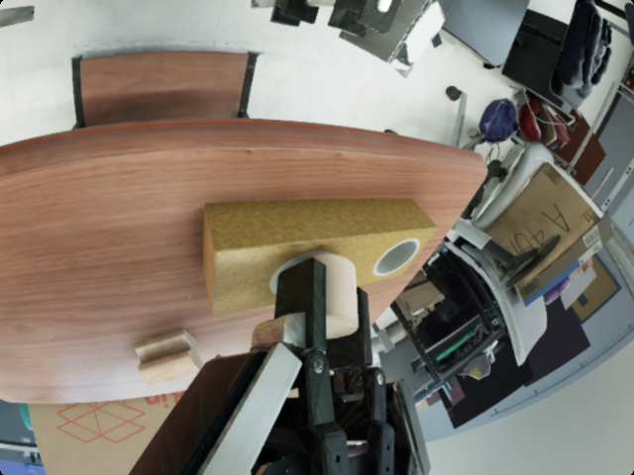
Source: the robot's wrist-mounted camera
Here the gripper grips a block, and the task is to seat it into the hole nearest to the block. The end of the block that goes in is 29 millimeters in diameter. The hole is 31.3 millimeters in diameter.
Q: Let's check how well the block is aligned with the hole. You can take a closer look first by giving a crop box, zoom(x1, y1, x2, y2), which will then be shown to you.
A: zoom(210, 190, 370, 350)
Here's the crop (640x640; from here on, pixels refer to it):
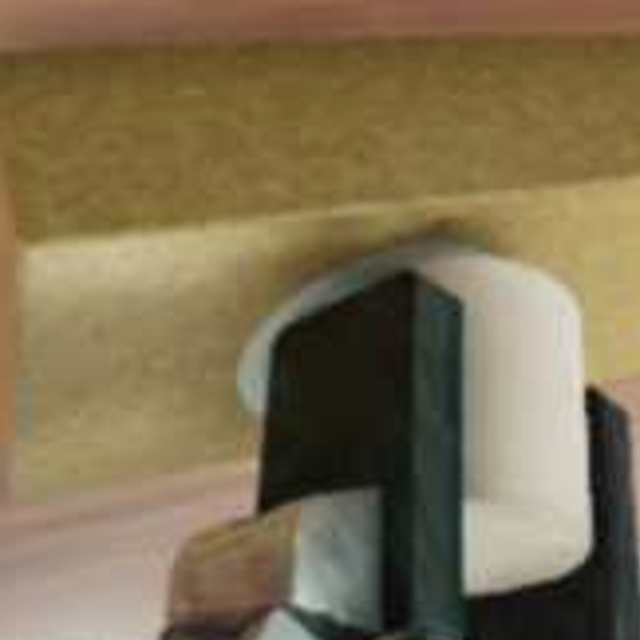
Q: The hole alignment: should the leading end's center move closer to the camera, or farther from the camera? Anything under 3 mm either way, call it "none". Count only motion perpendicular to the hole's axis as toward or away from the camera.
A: Farther
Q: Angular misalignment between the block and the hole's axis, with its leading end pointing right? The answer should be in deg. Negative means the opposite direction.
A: 24.2
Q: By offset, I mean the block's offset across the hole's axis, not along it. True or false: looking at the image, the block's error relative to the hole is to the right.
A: True
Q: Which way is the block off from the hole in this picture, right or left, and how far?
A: Right, 10.2 mm
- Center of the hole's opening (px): (375, 340)
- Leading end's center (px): (458, 321)
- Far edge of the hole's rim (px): (404, 388)
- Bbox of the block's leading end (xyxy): [339, 251, 579, 379]
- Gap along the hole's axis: 0.0066 m
